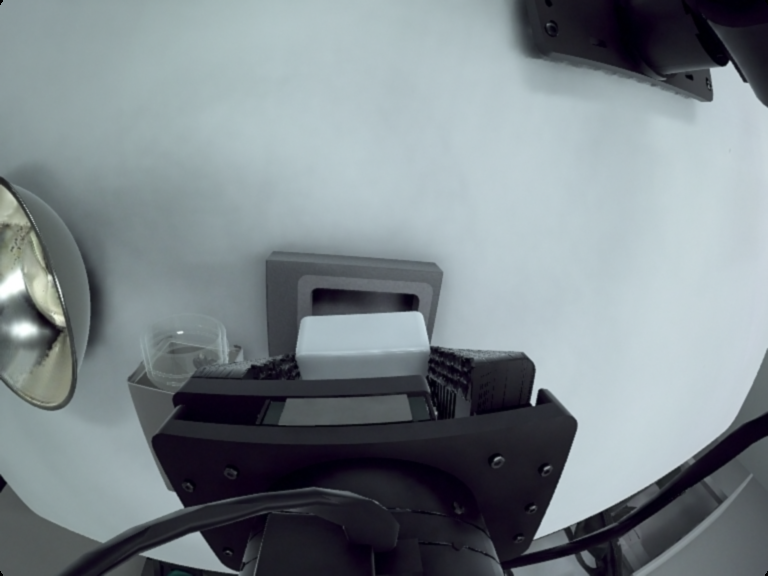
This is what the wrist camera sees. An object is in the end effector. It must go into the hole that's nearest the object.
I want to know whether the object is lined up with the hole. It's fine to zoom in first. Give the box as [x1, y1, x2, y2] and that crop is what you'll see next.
[270, 210, 510, 450]
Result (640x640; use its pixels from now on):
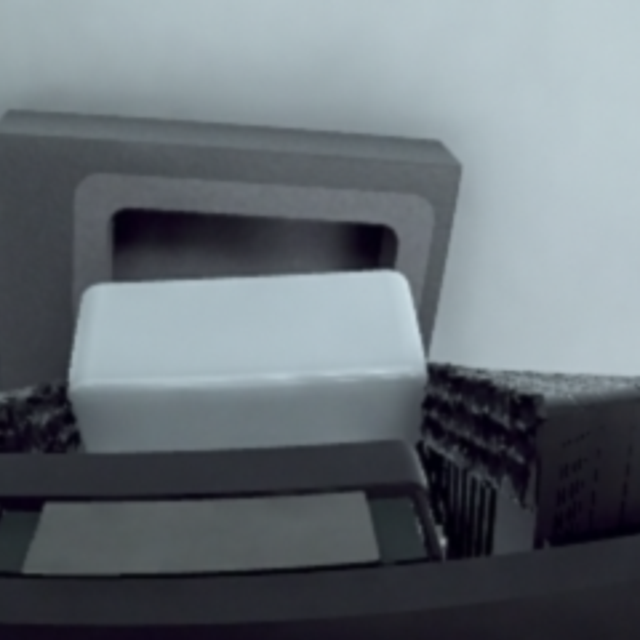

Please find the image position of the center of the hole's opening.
(244, 346)

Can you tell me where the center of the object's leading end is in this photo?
(251, 385)

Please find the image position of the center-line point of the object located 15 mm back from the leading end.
(253, 445)

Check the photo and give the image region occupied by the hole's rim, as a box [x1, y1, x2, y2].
[104, 205, 401, 461]

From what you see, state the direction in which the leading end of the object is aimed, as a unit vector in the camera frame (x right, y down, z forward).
[-0.07, -0.61, 0.79]

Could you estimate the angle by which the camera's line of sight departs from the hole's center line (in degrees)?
29 degrees

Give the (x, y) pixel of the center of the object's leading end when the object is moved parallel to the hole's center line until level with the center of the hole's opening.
(247, 350)

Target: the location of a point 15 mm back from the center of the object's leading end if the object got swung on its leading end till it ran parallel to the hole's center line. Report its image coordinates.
(255, 427)

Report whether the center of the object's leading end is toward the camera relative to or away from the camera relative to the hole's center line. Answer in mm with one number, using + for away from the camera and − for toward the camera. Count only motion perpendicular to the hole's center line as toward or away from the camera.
1

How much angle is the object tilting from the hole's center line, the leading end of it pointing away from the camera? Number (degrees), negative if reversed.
-18

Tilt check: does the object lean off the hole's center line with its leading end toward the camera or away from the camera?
toward

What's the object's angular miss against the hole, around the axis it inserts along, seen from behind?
8 degrees counterclockwise

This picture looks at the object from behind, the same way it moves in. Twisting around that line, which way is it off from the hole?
Counterclockwise.
